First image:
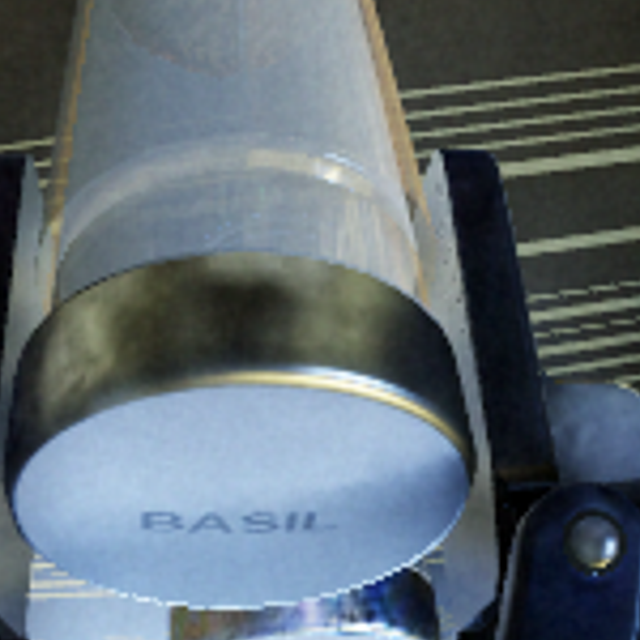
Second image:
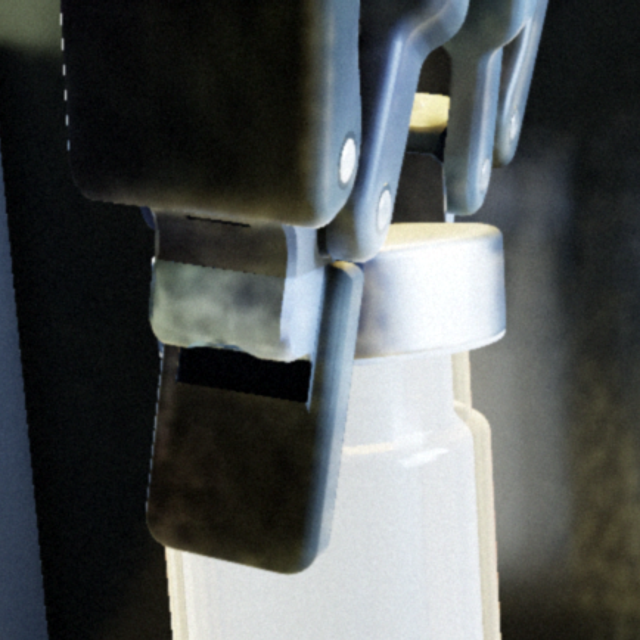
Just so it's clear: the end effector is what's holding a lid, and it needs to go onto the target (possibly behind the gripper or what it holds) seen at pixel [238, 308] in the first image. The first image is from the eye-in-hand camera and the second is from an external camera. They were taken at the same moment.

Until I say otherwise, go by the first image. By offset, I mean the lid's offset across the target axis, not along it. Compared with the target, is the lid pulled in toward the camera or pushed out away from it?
Pushed out

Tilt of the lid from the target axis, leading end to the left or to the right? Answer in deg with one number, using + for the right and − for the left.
0.0

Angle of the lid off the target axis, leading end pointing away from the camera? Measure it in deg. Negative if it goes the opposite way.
-0.4

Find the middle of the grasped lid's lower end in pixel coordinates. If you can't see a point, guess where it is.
[236, 398]

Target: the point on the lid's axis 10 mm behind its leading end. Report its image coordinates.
[240, 484]

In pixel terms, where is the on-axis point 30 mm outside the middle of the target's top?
[251, 565]

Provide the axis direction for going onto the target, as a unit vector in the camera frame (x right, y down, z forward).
[-0.04, -0.68, 0.74]

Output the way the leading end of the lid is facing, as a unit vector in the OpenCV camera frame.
[-0.04, -0.68, 0.73]

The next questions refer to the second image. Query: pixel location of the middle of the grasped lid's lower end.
[328, 343]

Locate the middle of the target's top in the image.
[319, 418]

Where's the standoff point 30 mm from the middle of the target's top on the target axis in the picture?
[303, 192]

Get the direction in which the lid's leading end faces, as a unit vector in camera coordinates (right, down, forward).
[0.09, 0.98, 0.17]

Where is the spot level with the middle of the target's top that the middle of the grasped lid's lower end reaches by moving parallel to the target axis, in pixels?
[333, 419]

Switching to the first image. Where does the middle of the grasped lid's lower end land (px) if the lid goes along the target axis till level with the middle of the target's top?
[232, 321]
